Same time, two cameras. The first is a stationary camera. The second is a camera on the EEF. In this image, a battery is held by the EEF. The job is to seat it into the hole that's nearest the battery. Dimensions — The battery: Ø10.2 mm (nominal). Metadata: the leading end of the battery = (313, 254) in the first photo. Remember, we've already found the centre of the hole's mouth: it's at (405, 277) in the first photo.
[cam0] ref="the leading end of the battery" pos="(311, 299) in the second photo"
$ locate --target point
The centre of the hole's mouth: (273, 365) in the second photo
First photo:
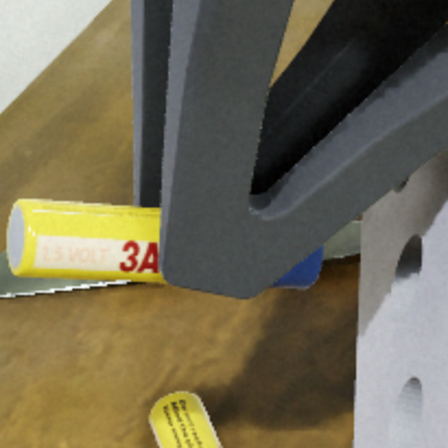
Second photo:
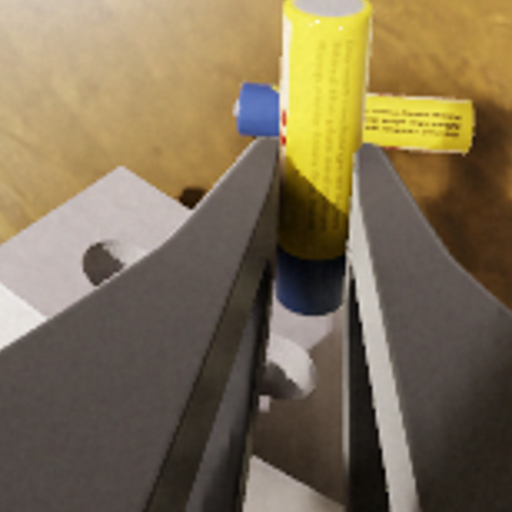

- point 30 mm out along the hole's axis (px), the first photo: (211, 229)
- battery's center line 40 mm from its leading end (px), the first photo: (46, 239)
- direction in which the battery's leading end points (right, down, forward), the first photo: [0.88, 0.02, 0.47]
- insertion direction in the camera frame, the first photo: [0.95, 0.22, 0.21]
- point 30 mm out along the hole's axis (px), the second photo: (355, 216)
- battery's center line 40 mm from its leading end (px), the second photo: (327, 35)
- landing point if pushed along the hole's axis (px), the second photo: (274, 365)
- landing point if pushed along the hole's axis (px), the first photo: (405, 277)
